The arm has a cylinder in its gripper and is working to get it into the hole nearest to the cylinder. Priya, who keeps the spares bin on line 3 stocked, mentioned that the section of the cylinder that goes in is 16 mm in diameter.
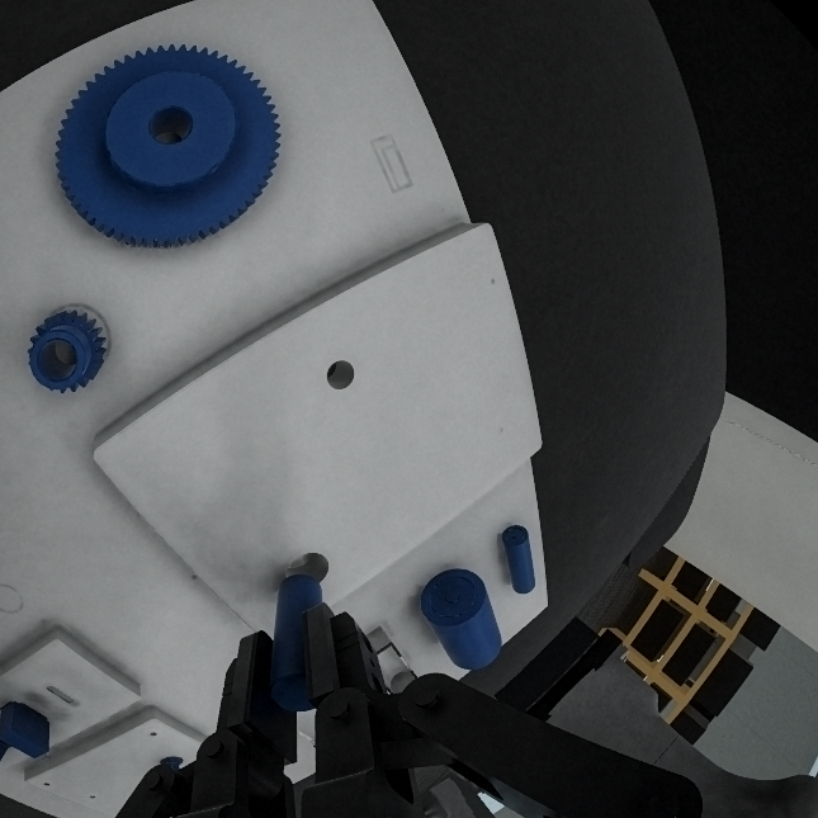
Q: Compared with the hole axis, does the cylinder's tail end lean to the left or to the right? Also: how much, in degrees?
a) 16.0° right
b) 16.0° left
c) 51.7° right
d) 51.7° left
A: b
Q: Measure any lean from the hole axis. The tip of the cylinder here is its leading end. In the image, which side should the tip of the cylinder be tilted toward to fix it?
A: Left
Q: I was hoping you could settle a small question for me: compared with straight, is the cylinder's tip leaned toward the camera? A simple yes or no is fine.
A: No
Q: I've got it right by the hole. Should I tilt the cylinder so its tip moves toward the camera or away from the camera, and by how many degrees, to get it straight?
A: Tip toward the camera, 13.8°
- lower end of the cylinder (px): x=300, y=591
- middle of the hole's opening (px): x=307, y=571
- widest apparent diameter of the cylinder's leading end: 44 px
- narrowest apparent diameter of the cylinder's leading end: 35 px
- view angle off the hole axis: 43.1°
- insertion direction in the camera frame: [-0.41, -0.38, 0.83]
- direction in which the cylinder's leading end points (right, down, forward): [-0.07, -0.30, 0.95]
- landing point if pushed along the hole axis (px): x=294, y=581
